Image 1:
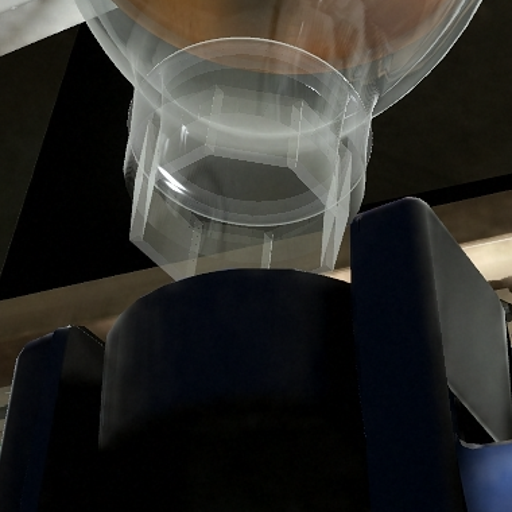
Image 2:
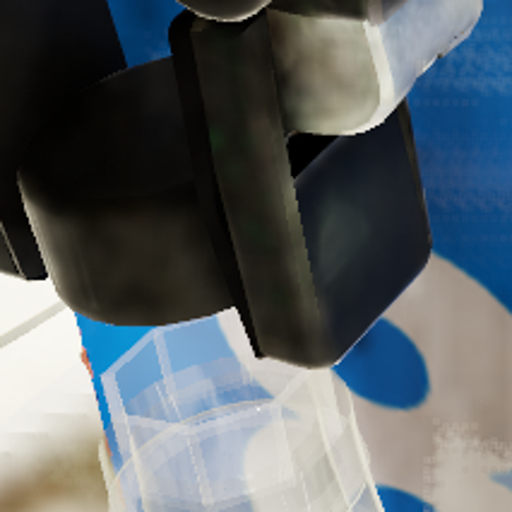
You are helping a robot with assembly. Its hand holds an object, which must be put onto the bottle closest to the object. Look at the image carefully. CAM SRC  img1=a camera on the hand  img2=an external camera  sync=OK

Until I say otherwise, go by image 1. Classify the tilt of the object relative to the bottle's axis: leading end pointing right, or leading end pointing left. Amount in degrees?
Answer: 4.6 degrees left
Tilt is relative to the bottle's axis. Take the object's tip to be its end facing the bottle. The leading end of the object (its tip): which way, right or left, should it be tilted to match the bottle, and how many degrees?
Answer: Right, 4.6°
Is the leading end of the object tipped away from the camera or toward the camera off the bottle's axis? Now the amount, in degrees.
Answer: 5.8 degrees toward
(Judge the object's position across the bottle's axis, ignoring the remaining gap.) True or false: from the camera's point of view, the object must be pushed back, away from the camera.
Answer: True
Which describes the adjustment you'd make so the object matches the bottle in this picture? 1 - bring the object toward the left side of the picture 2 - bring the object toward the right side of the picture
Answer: 1
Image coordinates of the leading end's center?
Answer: (259, 354)
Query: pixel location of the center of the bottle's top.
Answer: (236, 228)
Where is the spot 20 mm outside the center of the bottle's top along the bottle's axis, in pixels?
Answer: (218, 377)
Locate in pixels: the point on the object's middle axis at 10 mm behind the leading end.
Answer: (259, 447)
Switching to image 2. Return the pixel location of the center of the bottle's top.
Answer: (212, 364)
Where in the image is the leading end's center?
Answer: (197, 232)
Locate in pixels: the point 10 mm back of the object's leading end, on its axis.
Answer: (169, 149)
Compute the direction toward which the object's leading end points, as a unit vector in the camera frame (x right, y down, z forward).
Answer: [0.21, 0.85, 0.48]
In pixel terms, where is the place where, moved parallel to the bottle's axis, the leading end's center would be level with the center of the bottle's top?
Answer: (230, 378)
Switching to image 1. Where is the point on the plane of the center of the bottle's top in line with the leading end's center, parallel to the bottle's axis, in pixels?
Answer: (271, 225)
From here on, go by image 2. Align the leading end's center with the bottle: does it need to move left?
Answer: Yes
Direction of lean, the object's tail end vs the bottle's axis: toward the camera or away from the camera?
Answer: Toward
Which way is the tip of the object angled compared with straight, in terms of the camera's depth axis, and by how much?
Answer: Away from the camera, 5.4°
